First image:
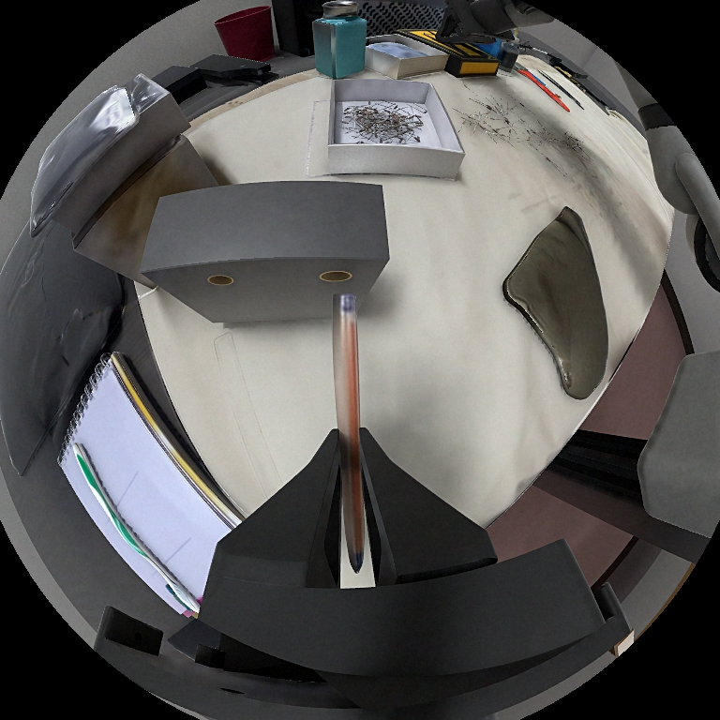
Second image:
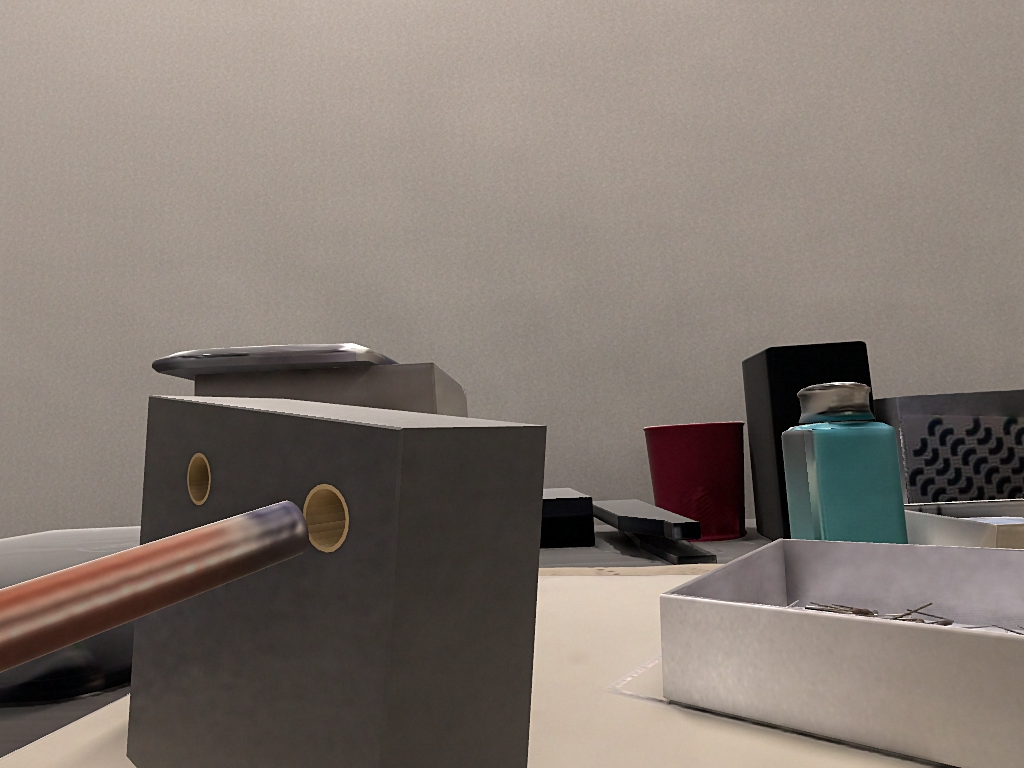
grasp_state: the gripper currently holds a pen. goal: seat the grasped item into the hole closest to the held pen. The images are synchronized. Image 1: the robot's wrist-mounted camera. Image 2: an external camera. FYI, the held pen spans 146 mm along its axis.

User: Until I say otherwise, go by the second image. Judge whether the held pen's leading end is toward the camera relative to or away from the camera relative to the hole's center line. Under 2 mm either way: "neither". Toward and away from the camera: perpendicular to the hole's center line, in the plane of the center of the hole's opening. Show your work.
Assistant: The second image: leading end at (292, 527), hole at (324, 517)
The first image: leading end at (344, 294), hole at (335, 276)
Let g be the gap along the axis, d the offset away from the second image's camera, and s the offset downward in the second image
s ≈ 0.8 mm
In the second image it looks 4.9 mm out along the axis: 0.84 g + 0.55 d = 4.9
In the first image it looks 3.3 mm across the axis (right is positive): -0.99 d + 0.16 s = 3.3
Solving: g = 7.9 mm, d = -3.2 mm
Answer: toward

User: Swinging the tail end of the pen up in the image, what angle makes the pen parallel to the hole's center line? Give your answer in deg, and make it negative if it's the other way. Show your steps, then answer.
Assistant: Leading end at (292, 527)
30 mm back along its center line: (65, 607)
If it were straight, that would be at (62, 561)
The difference has a component of 46.9 px down in the image
At about 8.7 px/mm, that's 46.9 / 8.7 = 5.4 mm
Its tail end leans asin(5.4 / 30) = 10° that way, so its leading end points up in the image
Answer: 10
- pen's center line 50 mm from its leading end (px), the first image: (348, 417)
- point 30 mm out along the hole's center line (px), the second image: (126, 545)
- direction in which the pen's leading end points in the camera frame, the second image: [0.62, -0.14, 0.77]
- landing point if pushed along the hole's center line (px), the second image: (336, 520)
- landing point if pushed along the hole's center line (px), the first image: (343, 276)
